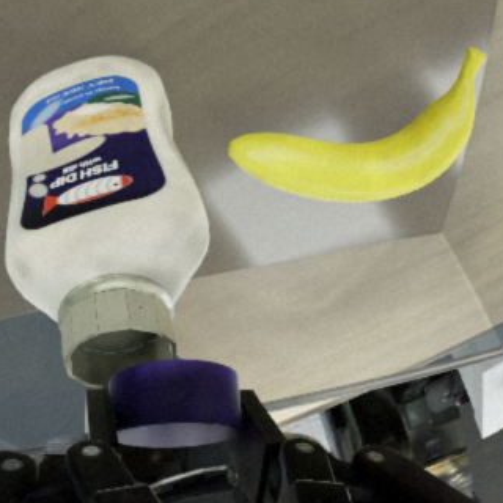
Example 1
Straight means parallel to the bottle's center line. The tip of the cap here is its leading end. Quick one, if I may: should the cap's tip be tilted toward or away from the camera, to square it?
Away
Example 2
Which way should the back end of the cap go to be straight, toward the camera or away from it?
Toward the camera, by 13°.
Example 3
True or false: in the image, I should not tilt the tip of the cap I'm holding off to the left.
False
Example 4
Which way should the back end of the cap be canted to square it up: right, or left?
It should be canted right.
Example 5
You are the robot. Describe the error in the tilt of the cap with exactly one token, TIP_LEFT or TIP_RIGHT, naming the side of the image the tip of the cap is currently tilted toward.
TIP_RIGHT
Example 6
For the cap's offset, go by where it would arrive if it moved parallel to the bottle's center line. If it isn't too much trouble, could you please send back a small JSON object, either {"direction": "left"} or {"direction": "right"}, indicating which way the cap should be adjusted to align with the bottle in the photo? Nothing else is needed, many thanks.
{"direction": "left"}
